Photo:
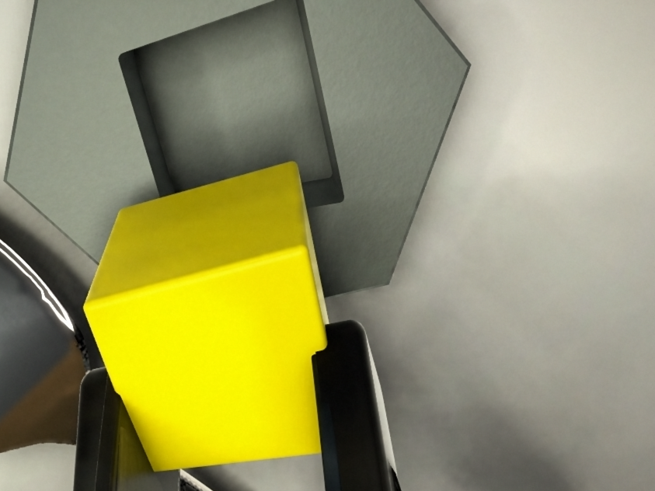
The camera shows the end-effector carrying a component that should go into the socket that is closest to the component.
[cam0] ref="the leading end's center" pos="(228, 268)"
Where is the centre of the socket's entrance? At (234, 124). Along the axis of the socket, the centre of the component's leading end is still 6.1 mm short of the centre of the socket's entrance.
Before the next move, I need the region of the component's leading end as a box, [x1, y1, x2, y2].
[119, 162, 328, 353]
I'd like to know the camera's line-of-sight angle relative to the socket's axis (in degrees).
9.3
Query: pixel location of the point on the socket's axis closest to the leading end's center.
(233, 131)
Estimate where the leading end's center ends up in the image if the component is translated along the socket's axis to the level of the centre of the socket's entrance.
(229, 256)
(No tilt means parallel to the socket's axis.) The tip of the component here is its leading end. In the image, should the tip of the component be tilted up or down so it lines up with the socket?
down
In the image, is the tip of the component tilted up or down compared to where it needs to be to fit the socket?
up
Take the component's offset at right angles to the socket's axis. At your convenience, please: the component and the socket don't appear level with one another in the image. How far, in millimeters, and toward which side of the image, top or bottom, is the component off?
Toward the bottom, 21.4 mm
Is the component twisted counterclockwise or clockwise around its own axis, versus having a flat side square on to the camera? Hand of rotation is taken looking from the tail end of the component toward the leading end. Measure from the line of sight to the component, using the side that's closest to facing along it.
counterclockwise
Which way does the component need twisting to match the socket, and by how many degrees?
Counterclockwise, 1.6°
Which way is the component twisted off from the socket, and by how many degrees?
Clockwise, 1.6°
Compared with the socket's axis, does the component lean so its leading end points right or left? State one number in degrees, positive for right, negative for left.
1.3
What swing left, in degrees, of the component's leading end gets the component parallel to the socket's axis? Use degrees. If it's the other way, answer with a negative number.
1.3
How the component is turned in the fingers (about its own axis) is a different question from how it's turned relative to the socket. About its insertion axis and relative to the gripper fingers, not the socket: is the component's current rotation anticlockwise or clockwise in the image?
clockwise
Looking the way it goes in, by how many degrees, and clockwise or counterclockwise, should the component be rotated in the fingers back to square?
It should be rotated 2.6° counterclockwise back to square.
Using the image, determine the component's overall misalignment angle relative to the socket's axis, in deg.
8.3
